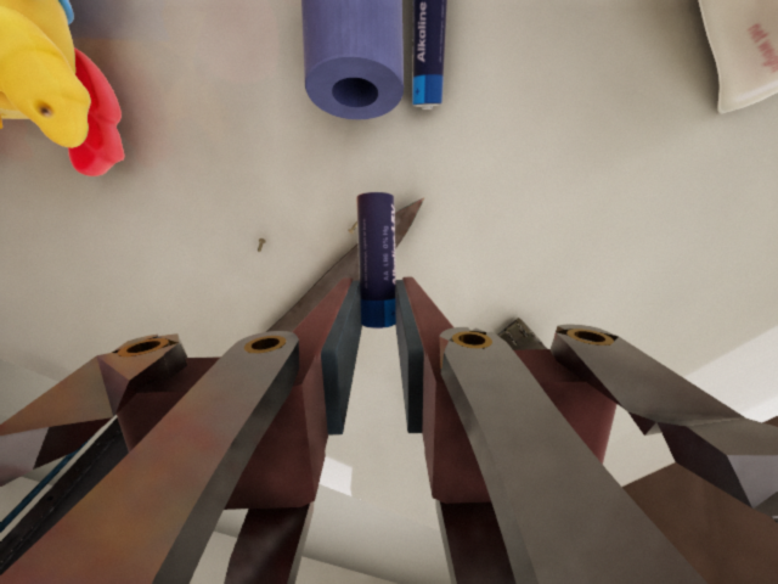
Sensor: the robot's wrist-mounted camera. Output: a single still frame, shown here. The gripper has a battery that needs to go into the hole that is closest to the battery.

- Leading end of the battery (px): (375,195)
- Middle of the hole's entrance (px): (355,93)
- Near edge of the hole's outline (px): (354,77)
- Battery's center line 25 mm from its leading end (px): (377,263)
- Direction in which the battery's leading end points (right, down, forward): [-0.02, -0.99, -0.13]
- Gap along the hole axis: 35.5 mm
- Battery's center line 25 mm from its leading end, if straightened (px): (377,263)
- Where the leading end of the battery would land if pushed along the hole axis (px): (372,96)
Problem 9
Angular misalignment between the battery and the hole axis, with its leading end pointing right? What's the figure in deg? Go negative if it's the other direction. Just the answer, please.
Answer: 0
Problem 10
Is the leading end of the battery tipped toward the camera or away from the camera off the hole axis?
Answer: Toward
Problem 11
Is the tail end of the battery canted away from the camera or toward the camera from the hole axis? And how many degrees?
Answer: Away, 4°
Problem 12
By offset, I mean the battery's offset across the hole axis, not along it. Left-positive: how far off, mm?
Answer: -6.3 mm
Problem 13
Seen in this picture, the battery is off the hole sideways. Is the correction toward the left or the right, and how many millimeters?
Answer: Toward the left, 6.3 mm
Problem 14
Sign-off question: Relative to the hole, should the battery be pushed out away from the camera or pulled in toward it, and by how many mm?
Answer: In toward the camera, 1.4 mm
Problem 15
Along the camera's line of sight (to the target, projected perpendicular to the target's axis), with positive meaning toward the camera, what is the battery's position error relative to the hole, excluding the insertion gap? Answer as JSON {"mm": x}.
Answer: {"mm": -1.4}
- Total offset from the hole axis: 6.4 mm
